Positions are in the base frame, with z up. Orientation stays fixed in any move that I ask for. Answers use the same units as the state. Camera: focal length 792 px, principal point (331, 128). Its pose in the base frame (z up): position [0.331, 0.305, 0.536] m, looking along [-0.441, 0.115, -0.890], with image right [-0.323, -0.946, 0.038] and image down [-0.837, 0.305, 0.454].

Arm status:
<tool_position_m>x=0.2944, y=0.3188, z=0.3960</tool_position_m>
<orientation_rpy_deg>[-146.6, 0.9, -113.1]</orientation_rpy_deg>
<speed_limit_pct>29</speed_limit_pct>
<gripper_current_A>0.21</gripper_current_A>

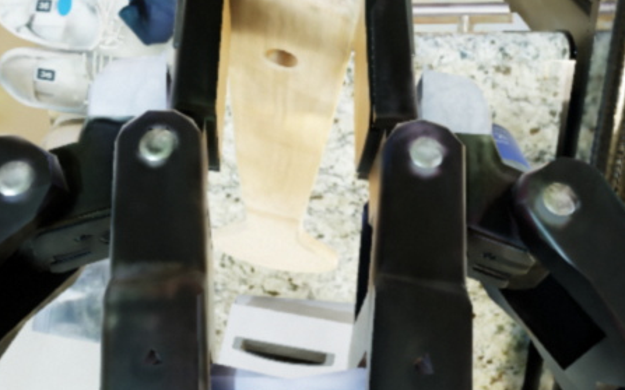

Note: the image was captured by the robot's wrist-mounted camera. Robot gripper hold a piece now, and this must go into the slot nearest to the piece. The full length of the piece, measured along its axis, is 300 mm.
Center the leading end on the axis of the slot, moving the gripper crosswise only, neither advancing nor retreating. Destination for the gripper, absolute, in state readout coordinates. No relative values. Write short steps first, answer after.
Now at x=0.2944, y=0.3188, z=0.3960
Move by x=-0.0001, y=-0.0010, z=-0.0004
x: 0.2944 - 0.0001 = 0.2943
y: 0.3188 - 0.0010 = 0.3178
z: 0.3960 - 0.0004 = 0.3956
Answer: x=0.2943, y=0.3178, z=0.3956

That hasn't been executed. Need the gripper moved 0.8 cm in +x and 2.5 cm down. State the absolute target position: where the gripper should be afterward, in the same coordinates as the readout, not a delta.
x=0.3024, y=0.3188, z=0.3710
